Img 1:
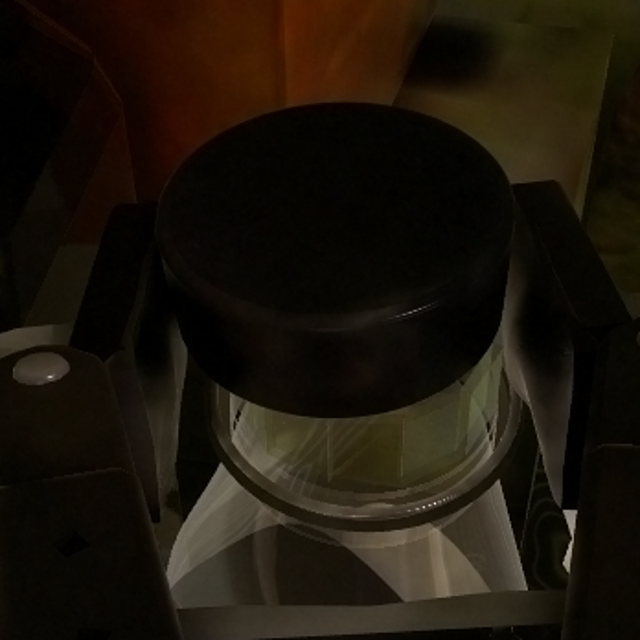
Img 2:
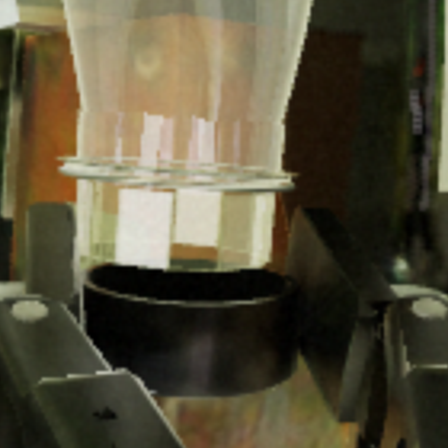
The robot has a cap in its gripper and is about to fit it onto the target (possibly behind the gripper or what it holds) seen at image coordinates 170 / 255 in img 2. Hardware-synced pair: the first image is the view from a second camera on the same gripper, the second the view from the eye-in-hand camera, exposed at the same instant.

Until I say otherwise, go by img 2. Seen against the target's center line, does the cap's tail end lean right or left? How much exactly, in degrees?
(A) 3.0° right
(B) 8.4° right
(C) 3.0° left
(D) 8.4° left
A
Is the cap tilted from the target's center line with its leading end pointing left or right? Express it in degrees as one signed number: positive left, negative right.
3.0
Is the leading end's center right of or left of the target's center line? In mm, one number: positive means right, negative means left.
3.4
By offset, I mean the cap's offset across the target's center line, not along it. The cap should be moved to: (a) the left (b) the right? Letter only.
a
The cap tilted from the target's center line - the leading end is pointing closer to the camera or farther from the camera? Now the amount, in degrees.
Closer, 3.5°
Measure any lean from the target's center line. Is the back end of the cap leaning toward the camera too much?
No
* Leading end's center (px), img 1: [339, 300]
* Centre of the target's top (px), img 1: [366, 317]
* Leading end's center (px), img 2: [188, 277]
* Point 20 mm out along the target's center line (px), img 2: [159, 369]
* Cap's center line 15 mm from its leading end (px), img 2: [184, 361]
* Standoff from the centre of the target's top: 3.5 mm
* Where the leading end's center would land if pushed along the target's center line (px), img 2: [190, 256]
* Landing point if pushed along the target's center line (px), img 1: [338, 320]
